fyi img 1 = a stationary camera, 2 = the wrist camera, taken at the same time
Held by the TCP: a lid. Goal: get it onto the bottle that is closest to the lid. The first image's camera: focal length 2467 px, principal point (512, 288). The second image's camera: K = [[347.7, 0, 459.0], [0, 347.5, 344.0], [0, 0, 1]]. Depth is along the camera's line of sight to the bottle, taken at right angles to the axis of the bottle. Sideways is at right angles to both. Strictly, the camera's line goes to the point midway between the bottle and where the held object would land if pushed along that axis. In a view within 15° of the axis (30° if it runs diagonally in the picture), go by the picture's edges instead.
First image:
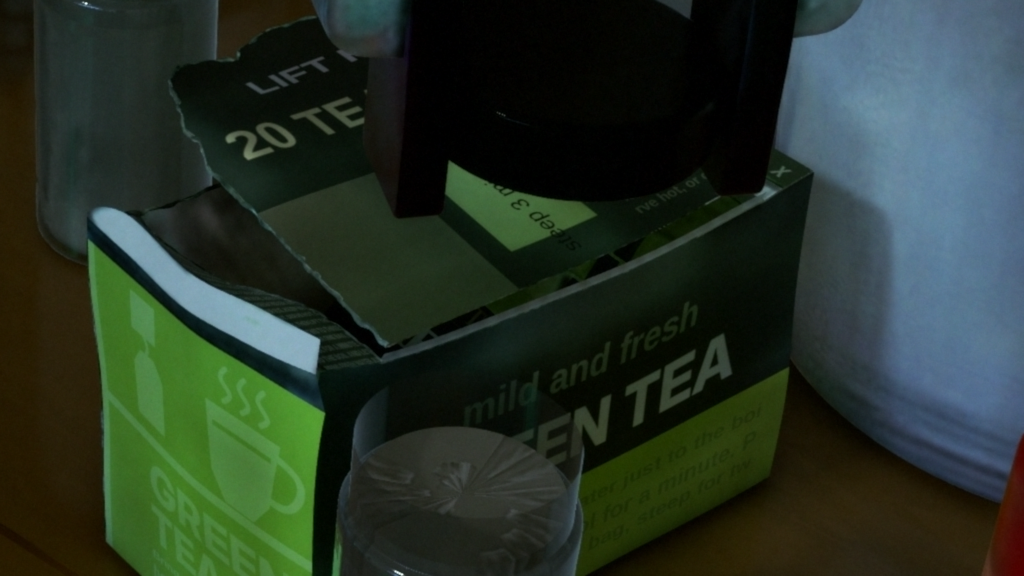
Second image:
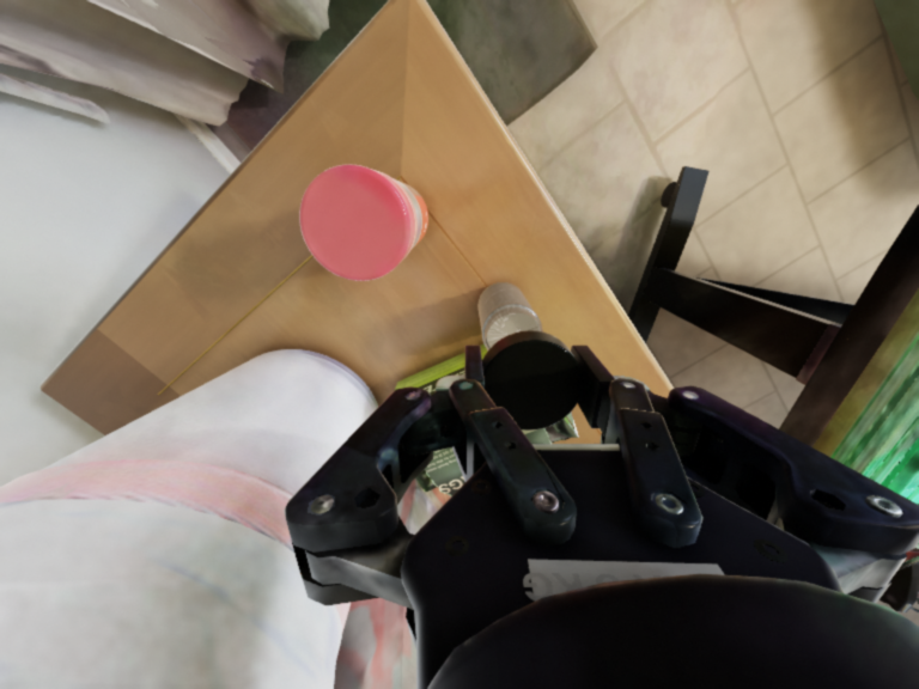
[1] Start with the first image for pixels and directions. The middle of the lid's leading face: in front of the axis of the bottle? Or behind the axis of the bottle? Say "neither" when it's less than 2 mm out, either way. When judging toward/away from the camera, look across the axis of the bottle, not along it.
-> in front
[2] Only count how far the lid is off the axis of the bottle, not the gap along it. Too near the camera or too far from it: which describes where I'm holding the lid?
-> Too near the camera.
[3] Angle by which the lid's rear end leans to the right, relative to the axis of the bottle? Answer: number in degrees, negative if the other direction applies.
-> 0
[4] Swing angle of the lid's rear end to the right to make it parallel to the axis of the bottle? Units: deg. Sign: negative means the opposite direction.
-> 0
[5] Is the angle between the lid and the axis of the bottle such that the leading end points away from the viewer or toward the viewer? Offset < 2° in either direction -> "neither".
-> neither
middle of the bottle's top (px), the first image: (463, 494)
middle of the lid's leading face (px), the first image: (564, 119)
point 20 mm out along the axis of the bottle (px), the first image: (473, 404)
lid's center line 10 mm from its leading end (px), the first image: (572, 62)
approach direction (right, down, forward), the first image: [-0.10, 0.81, 0.58]
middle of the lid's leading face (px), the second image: (526, 375)
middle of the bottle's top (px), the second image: (512, 334)
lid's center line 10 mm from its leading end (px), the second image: (530, 386)
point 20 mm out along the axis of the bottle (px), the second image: (516, 345)
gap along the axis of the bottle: 83.9 mm
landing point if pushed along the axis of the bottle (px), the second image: (506, 319)
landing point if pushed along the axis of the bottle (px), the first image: (509, 535)
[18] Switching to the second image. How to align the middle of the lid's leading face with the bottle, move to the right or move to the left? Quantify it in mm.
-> 0.5 mm right
